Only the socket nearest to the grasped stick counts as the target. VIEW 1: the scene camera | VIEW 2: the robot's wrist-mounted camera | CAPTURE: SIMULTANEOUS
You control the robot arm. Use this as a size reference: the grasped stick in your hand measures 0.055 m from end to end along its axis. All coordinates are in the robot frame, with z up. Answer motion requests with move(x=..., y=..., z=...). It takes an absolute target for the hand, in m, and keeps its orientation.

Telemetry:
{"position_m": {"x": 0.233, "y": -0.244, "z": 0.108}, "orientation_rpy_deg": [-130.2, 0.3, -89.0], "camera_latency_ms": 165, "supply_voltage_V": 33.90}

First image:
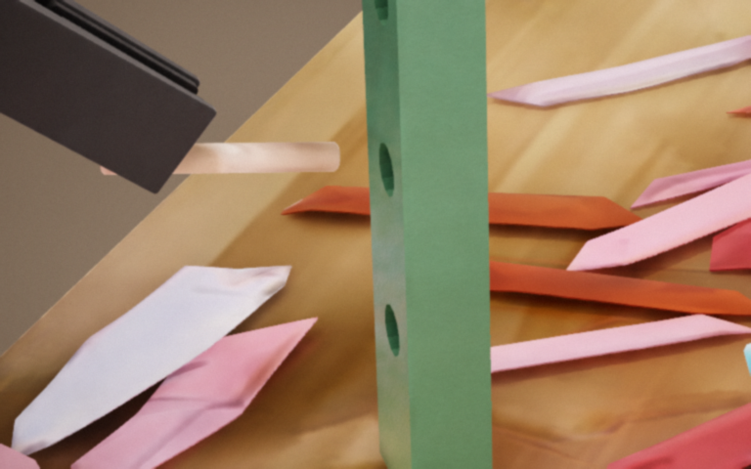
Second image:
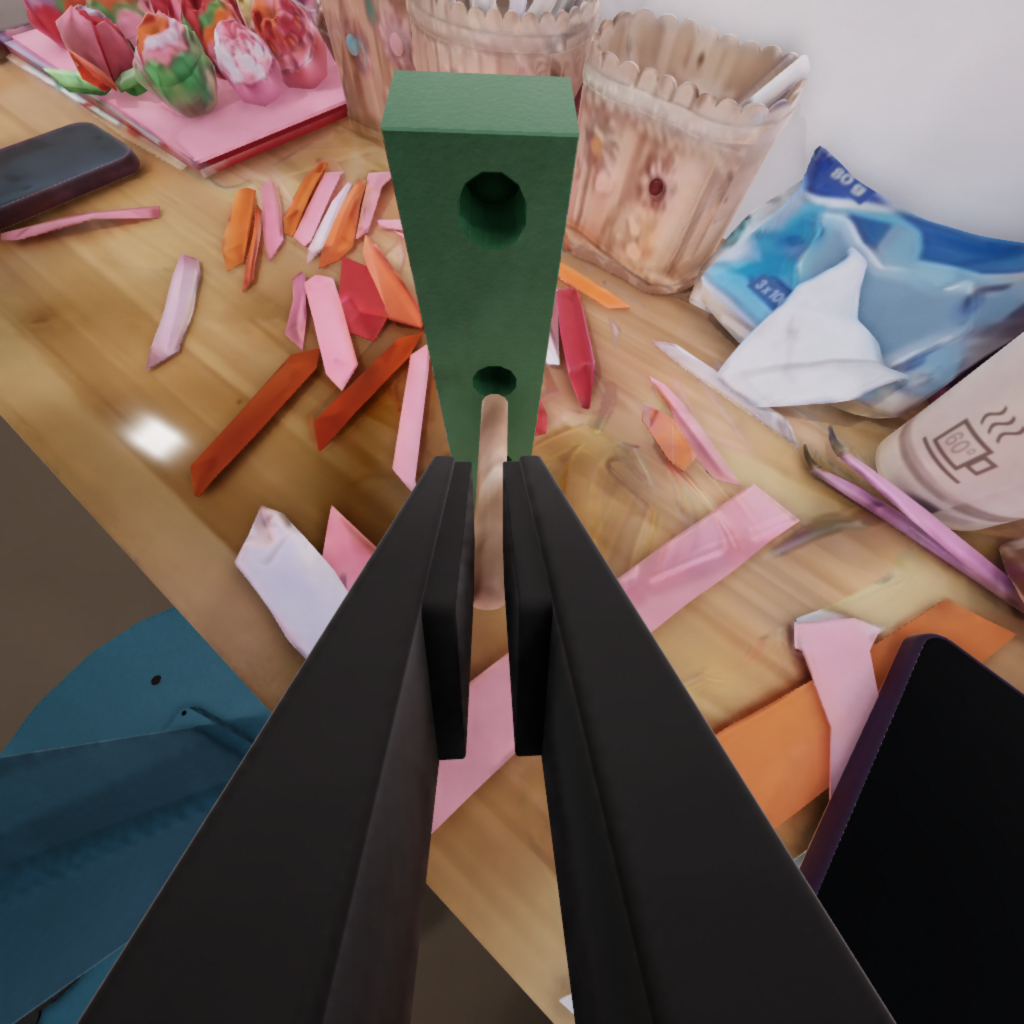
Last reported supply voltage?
33.90 V

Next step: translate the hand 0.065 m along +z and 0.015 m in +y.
move(x=0.233, y=-0.229, z=0.173)
